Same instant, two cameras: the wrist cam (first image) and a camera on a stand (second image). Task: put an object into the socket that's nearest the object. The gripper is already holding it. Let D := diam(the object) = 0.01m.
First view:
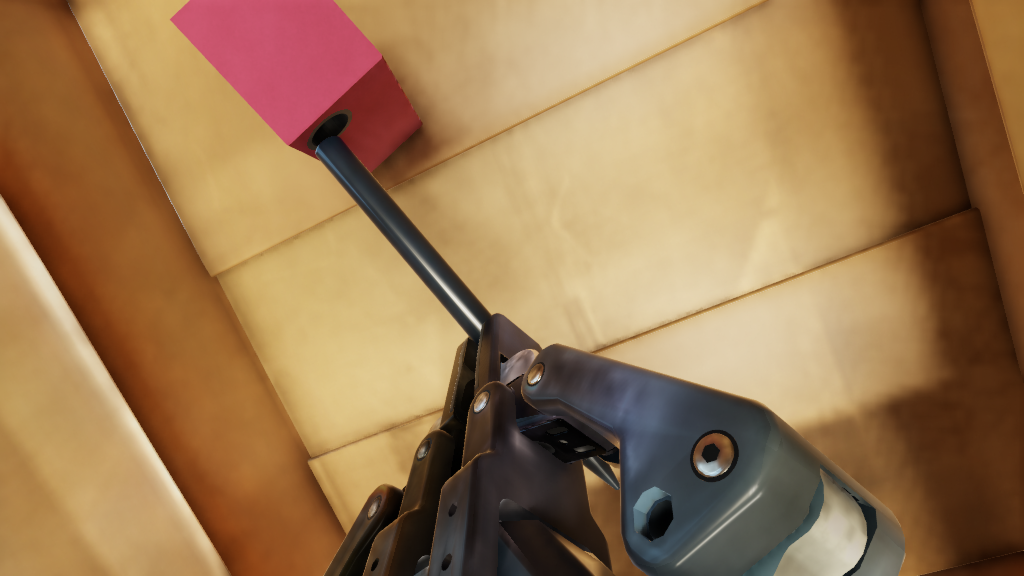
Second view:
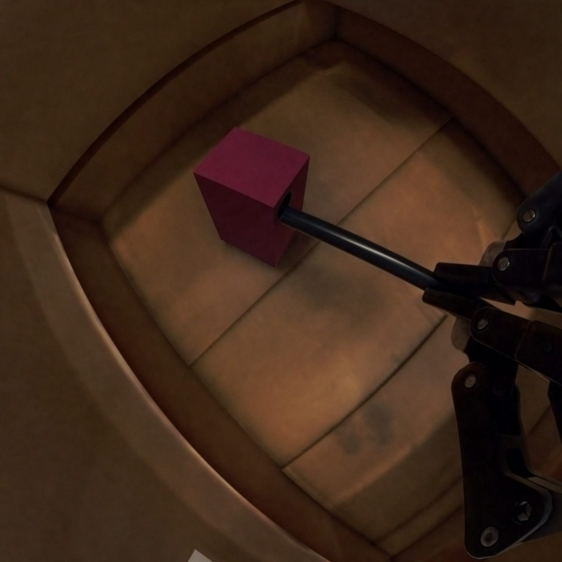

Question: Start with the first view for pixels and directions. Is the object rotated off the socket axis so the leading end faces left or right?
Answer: Right
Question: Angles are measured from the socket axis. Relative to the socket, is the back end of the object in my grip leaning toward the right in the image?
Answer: No
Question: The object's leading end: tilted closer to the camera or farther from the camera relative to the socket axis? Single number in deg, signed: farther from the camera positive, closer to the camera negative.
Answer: 8.6
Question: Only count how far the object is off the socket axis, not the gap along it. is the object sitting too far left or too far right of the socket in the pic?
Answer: too far left
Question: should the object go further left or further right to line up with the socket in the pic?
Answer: further right
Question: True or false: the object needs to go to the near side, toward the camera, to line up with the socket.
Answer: True
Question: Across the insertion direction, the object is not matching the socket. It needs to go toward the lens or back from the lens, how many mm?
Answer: Toward the lens, 1.8 mm.
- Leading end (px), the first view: [328, 146]
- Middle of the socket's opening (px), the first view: [330, 130]
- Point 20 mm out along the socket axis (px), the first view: [373, 176]
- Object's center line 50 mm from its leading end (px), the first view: [425, 261]
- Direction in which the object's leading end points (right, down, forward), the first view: [-0.65, -0.76, 0.06]
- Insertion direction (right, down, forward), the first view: [-0.67, -0.74, -0.09]
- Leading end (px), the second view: [285, 214]
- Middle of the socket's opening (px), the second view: [284, 204]
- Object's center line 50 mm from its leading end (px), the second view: [376, 255]
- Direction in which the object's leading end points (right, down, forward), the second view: [-0.85, -0.44, 0.29]
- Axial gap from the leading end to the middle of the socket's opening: 2.7 mm
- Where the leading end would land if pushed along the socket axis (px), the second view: [280, 212]
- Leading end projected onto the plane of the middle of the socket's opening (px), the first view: [322, 139]
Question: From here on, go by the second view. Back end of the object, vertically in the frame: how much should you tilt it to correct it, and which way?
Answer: 3.1°, down
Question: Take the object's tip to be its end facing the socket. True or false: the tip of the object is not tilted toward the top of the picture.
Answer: True
